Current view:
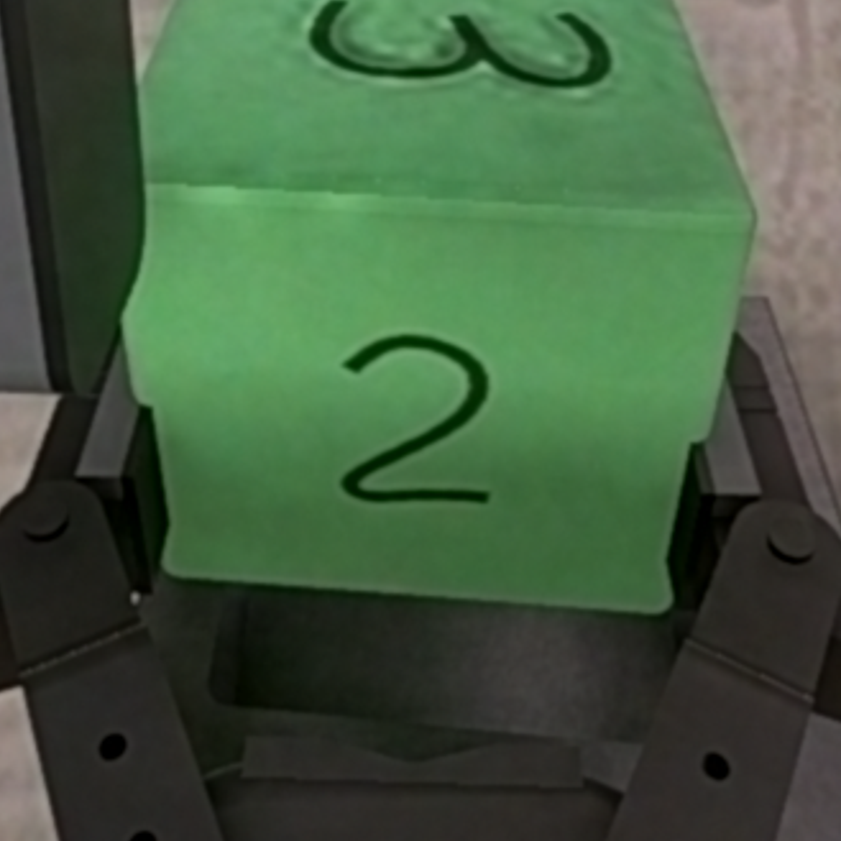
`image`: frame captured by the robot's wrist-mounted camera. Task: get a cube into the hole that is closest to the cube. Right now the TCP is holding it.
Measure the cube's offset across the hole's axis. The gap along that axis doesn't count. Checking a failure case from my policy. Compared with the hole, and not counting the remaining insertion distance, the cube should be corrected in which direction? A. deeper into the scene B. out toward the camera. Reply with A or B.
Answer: B
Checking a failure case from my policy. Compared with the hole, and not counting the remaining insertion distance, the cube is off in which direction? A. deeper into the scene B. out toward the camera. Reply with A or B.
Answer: A
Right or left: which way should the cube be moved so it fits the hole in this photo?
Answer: right
